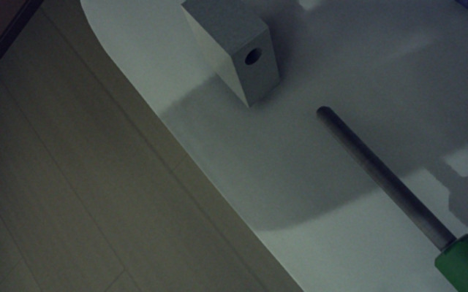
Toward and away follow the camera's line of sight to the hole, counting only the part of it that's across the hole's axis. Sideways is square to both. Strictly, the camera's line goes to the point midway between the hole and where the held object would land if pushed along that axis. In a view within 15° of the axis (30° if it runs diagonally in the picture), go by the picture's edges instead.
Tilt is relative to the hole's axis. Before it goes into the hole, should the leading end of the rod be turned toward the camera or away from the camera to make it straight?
toward
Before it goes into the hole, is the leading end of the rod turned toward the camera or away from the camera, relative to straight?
away
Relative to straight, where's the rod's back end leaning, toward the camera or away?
It's leaning toward the camera.
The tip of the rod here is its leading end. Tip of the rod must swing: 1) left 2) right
1
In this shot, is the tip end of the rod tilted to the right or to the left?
It's tilted to the right.
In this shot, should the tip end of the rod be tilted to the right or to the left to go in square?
It should be tilted to the left.
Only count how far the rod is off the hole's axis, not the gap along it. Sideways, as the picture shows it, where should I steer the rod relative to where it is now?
Further left
